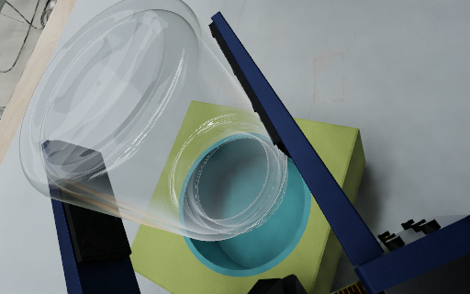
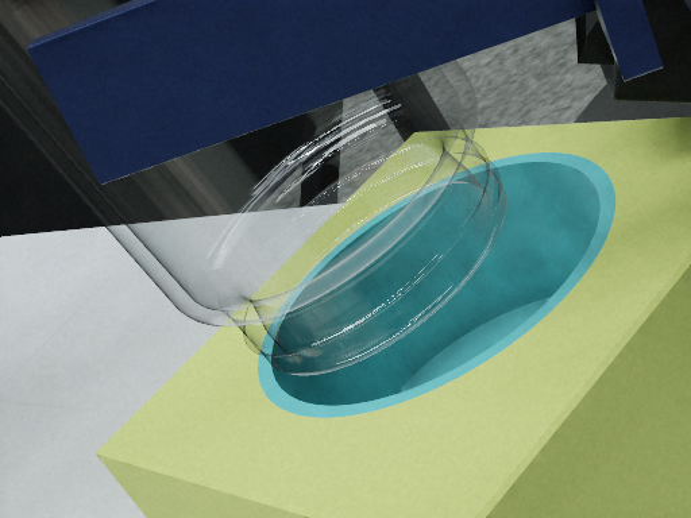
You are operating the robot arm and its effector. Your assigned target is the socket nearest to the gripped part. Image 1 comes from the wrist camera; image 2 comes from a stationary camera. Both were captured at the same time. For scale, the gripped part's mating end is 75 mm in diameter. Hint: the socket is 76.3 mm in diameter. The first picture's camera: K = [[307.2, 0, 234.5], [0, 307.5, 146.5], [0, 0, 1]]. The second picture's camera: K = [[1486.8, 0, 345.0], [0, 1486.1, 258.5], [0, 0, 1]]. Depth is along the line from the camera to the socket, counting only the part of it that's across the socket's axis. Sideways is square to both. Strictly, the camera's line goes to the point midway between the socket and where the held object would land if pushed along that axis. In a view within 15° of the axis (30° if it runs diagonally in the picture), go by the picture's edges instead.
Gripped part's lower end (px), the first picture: (238, 180)
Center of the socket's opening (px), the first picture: (238, 199)
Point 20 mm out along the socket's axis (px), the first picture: (223, 191)
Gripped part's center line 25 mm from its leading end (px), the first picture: (216, 165)
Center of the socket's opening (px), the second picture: (429, 276)
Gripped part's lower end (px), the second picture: (385, 273)
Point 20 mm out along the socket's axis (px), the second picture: (381, 200)
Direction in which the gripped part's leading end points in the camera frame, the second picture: [0.58, 0.72, 0.38]
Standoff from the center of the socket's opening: 3 mm
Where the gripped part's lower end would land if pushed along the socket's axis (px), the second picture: (391, 283)
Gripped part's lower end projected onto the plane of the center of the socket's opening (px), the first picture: (240, 182)

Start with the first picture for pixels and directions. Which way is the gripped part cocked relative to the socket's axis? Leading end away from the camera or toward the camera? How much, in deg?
Toward, 4.1°

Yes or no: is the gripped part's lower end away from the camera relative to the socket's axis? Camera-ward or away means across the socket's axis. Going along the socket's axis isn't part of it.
Yes

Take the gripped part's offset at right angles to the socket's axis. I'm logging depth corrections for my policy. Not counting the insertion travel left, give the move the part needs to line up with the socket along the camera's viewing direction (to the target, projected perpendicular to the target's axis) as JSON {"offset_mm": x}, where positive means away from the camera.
{"offset_mm": -4}

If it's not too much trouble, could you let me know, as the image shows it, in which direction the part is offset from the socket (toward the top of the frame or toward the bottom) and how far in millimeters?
Toward the top of the frame, 9 mm

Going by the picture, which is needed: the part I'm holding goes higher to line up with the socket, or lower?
lower

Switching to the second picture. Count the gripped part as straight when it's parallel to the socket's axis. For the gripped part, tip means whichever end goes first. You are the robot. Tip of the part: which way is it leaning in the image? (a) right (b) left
a

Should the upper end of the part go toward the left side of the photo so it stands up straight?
No
